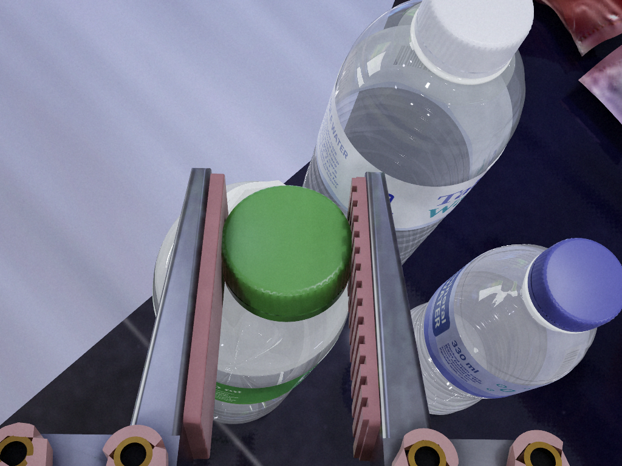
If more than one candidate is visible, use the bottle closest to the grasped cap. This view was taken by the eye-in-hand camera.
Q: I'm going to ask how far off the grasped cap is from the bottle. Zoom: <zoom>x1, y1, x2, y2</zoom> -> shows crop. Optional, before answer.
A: <zoom>120, 140, 420, 440</zoom>
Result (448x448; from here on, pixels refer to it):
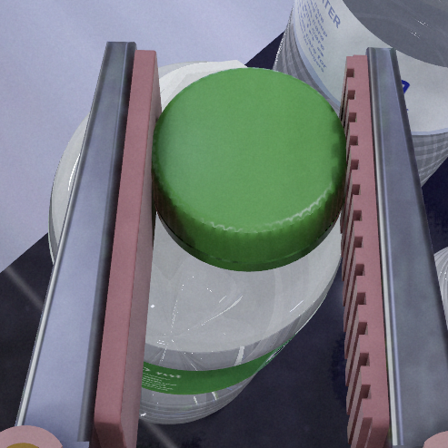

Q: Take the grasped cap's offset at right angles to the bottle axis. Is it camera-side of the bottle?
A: Yes.

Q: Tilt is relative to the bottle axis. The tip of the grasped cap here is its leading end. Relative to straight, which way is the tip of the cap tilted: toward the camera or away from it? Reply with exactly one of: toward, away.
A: toward

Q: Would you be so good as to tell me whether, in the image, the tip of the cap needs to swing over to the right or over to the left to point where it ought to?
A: It needs to swing 9° over to the left.
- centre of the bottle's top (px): (221,125)
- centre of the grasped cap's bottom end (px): (248,184)
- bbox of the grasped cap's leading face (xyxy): [152, 105, 344, 271]
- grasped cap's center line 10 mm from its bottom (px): (249,150)
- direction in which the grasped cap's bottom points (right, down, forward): [-0.03, 0.53, 0.85]
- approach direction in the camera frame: [-0.14, 0.33, 0.93]
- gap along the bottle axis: 8.7 mm
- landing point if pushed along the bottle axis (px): (243,200)
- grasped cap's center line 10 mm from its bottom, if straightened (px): (256,164)
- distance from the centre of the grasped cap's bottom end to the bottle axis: 13.1 mm
